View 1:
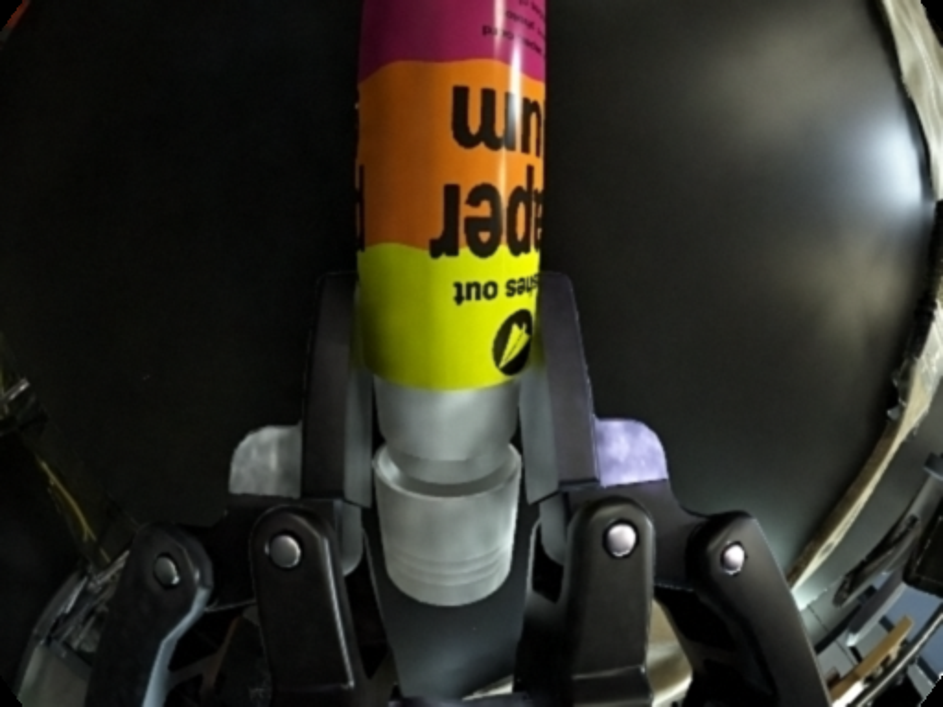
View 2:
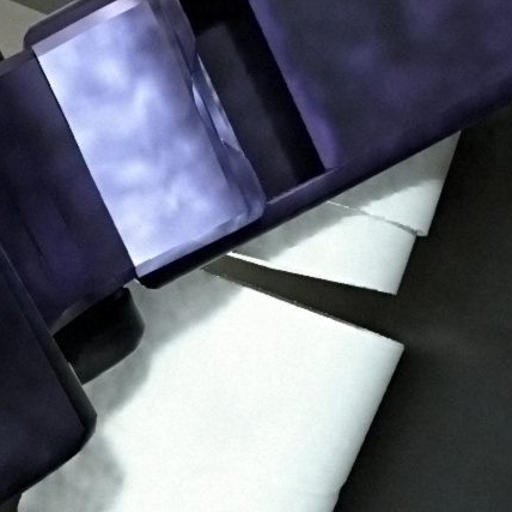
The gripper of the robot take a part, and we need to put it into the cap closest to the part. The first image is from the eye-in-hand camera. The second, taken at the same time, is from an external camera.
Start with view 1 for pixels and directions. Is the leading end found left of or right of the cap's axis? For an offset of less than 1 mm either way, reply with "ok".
ok
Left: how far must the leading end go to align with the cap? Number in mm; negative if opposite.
0
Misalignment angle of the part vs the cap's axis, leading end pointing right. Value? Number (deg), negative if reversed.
0
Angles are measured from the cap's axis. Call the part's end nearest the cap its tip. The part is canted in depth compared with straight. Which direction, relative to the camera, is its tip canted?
Away from the camera
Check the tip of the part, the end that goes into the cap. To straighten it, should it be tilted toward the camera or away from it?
Toward the camera
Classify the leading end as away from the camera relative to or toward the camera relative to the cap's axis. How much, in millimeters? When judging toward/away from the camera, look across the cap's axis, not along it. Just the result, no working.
0 mm
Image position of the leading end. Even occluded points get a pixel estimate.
(447, 446)
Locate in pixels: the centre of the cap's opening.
(447, 457)
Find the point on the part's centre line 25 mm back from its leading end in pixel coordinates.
(447, 328)
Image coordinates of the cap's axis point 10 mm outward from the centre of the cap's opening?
(447, 412)
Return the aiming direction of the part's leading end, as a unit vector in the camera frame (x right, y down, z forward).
[-0.02, 0.93, 0.37]
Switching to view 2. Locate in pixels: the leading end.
(270, 268)
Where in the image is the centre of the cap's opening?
(258, 289)
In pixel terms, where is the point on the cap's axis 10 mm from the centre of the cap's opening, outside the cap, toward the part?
(297, 191)
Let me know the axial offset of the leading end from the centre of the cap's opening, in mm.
2
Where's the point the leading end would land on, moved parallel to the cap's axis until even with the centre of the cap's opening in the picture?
(261, 290)
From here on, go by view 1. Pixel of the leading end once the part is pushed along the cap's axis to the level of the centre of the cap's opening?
(447, 456)
